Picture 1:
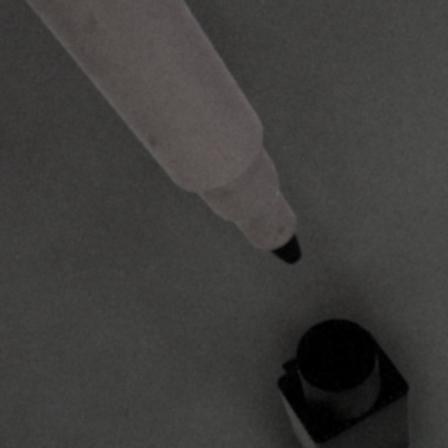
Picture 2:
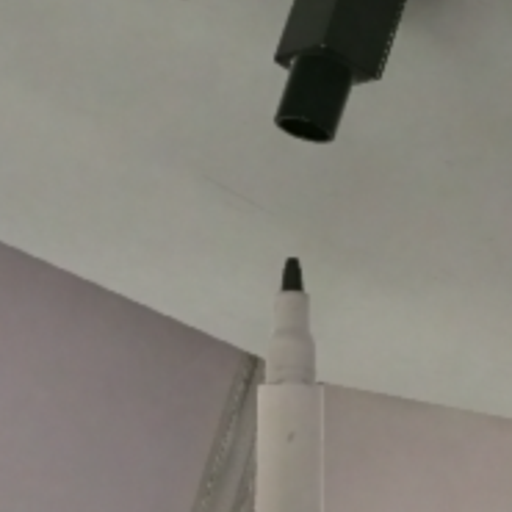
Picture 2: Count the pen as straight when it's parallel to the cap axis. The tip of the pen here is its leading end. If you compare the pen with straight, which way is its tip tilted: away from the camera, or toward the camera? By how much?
Away from the camera, 2 degrees

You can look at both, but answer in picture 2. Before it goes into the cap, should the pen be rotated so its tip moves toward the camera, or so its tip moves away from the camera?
It should be rotated so its tip moves toward the camera.

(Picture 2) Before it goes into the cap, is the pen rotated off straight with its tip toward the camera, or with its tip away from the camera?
It's rotated with its tip away from the camera.

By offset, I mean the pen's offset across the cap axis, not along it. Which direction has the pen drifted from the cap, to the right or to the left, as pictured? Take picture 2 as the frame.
It has drifted to the right.

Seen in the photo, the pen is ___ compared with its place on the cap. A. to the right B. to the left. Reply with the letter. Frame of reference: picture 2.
A

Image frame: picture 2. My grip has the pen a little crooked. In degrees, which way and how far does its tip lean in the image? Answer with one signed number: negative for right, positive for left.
16°

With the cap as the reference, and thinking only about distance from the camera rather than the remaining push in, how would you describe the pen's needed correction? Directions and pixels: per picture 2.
Closer to the camera

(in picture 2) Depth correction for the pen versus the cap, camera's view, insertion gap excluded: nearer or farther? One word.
nearer

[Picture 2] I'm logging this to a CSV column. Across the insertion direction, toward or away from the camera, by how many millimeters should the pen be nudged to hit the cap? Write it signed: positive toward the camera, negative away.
2
